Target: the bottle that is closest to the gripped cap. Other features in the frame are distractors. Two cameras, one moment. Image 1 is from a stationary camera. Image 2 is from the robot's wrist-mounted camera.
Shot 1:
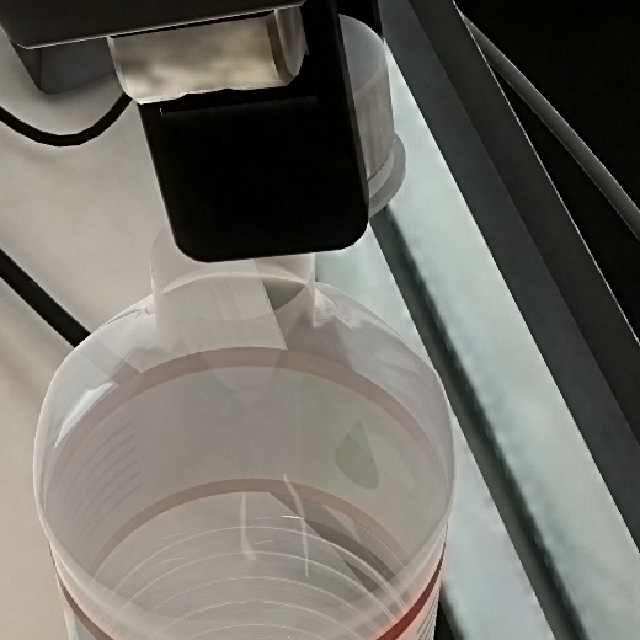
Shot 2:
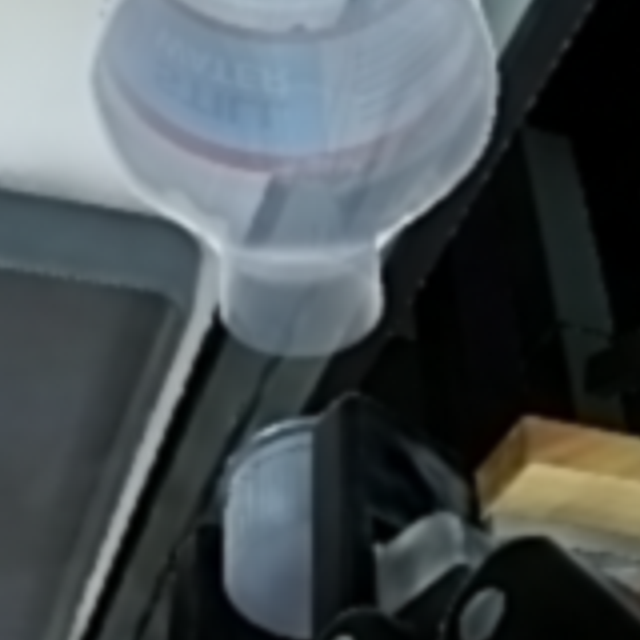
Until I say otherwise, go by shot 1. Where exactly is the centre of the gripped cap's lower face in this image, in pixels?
(291, 180)

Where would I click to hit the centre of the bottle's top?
(234, 314)

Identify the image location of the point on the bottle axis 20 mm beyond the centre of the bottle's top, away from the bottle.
(230, 216)

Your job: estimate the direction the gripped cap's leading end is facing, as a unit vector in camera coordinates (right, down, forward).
[0.24, 0.72, 0.66]

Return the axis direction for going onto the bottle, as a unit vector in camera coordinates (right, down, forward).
[0.14, 0.57, 0.81]

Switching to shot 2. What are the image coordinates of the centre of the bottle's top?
(299, 243)

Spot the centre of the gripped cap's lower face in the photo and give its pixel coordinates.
(320, 489)

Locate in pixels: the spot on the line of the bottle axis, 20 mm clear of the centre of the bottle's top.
(302, 353)

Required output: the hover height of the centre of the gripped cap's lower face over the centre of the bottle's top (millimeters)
34.6 mm

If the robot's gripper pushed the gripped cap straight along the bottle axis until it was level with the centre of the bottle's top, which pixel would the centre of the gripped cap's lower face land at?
(313, 292)

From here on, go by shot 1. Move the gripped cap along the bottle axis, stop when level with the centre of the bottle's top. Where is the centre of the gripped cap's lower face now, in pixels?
(292, 357)

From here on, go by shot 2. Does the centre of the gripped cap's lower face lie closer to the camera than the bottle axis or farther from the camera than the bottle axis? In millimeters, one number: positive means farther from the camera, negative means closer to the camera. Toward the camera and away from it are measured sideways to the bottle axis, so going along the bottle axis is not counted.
11.1

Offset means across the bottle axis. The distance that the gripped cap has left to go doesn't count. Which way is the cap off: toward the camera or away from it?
Away from the camera, 11.1 mm.

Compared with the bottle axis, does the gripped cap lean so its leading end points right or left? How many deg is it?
Left, 1°

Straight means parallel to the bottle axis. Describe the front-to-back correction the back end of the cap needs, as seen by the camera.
Leaning away from the camera

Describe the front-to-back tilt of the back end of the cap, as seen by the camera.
Leaning toward the camera
